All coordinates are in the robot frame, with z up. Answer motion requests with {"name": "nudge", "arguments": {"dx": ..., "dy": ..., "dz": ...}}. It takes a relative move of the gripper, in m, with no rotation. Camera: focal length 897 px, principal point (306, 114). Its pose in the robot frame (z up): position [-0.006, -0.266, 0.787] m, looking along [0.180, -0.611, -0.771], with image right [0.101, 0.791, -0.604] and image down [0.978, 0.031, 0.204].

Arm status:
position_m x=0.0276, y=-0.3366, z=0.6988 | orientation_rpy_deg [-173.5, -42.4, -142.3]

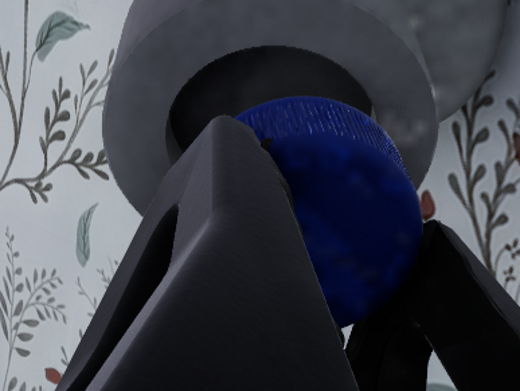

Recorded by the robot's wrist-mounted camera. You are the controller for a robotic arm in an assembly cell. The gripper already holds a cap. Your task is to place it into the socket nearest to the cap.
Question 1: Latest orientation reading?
[-173.5, -42.4, -142.3]
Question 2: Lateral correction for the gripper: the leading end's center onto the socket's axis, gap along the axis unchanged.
{"name": "nudge", "arguments": {"dx": 0.0000, "dy": -0.0024, "dz": 0.0019}}
